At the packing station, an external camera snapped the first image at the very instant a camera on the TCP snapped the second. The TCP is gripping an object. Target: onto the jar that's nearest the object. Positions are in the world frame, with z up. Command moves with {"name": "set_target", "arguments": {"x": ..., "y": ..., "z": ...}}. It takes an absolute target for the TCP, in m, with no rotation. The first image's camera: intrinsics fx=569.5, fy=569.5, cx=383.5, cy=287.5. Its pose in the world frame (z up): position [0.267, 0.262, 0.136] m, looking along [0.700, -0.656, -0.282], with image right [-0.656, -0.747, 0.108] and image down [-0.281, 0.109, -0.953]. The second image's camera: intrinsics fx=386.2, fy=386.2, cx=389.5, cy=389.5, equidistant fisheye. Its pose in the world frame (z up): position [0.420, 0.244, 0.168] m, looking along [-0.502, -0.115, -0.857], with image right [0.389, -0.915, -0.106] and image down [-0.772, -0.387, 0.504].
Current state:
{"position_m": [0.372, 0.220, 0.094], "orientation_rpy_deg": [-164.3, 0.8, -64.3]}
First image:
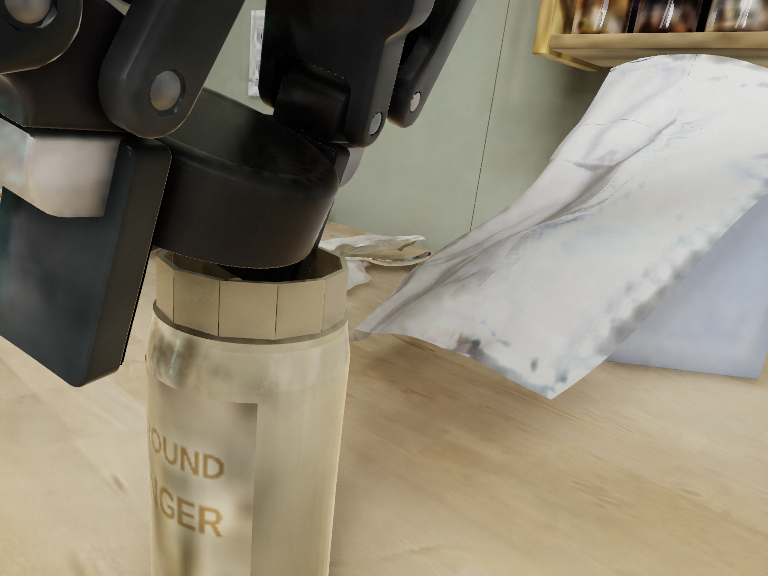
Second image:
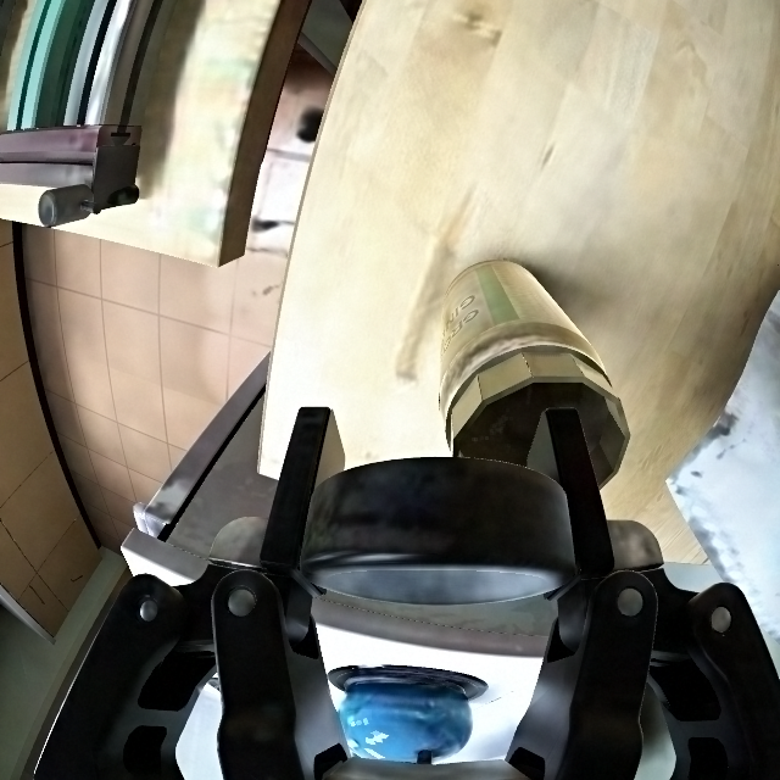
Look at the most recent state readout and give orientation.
[-164.3, 0.8, -64.3]

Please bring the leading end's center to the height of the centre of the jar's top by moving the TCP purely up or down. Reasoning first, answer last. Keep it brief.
Now at [0.372, 0.220, 0.094]
Move by [0.000, 0.000, -0.016]
x: 0.372 + 0.000 = 0.372
y: 0.220 + 0.000 = 0.220
z: 0.094 - 0.016 = 0.078
So: {"name": "set_target", "arguments": {"x": 0.372, "y": 0.220, "z": 0.078}}

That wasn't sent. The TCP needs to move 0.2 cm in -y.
{"name": "set_target", "arguments": {"x": 0.372, "y": 0.218, "z": 0.094}}
